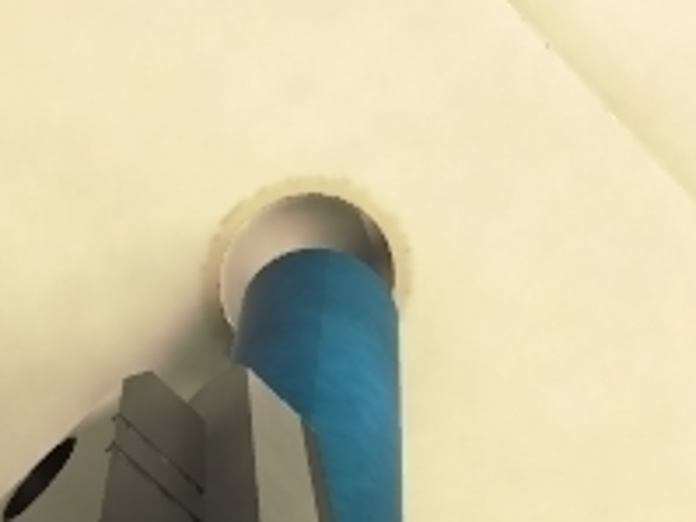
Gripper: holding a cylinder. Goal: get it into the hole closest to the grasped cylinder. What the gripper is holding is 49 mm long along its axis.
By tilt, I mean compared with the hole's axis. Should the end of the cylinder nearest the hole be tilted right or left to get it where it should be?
left
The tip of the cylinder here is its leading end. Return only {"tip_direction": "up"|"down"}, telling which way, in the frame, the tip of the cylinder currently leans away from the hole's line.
{"tip_direction": "up"}
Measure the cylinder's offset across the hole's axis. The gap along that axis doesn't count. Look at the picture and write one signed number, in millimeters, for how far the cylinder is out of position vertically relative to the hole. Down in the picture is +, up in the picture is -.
+2.3 mm
